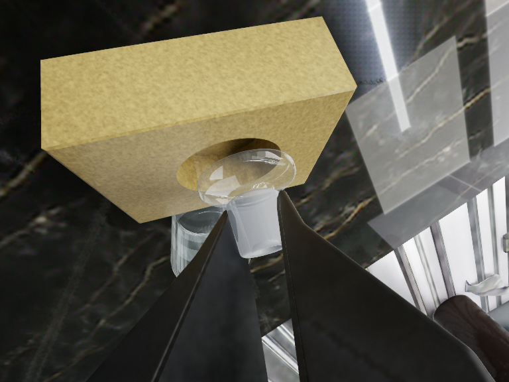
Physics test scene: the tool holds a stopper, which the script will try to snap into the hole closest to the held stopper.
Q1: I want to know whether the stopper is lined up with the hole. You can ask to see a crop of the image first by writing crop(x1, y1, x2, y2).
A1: crop(110, 50, 350, 290)
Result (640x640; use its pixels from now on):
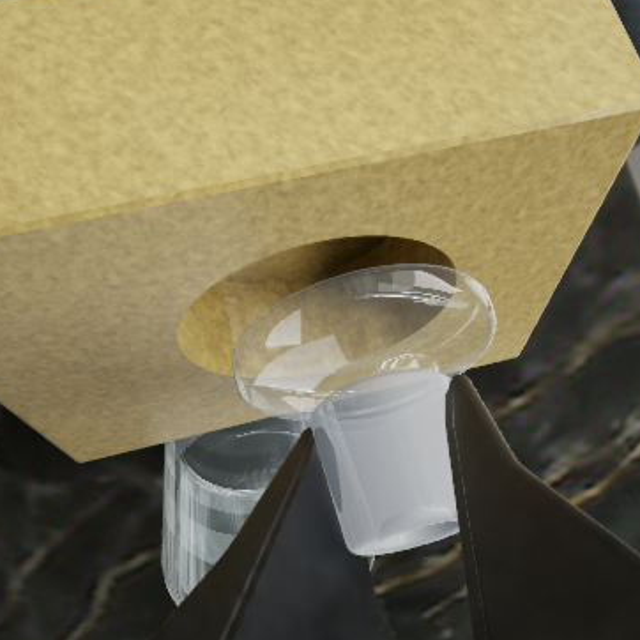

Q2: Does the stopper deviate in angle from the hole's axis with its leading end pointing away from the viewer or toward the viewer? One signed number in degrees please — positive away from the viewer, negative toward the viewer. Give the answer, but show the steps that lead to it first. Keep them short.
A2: If it were straight, the stopper would be seen about 66° from end-on
It's seen about 65° from end-on
Its back end leans 66 - 65 = 1° toward the viewer, so its leading end points away from the viewer
So: 1

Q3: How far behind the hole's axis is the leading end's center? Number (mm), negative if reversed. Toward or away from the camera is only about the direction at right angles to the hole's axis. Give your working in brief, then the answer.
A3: Leading end at [360, 331], hole at [321, 317]
Gap along the axis ≈ 2.1 mm
Pushed straight in, it lands at [357, 319]
Its miss has a component of 11.4 px away from the viewer
Scale that way ≈ 2.97 px/mm
Offset = 11.4 / 2.97 = 3.8 mm
So: 3.8

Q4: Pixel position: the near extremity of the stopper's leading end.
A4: [346, 267]

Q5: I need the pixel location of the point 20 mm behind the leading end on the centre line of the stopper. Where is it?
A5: [397, 460]

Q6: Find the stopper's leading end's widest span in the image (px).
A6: 263

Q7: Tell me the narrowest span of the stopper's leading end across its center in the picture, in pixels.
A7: 113

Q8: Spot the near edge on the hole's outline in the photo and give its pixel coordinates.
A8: [298, 246]

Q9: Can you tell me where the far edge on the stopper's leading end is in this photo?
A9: [371, 378]

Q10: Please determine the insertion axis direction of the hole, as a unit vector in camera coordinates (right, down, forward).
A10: [-0.27, -0.90, 0.34]

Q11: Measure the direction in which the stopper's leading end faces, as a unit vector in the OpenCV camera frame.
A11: [-0.26, -0.89, 0.36]

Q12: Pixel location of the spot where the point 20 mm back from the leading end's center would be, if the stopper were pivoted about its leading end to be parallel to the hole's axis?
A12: [398, 461]
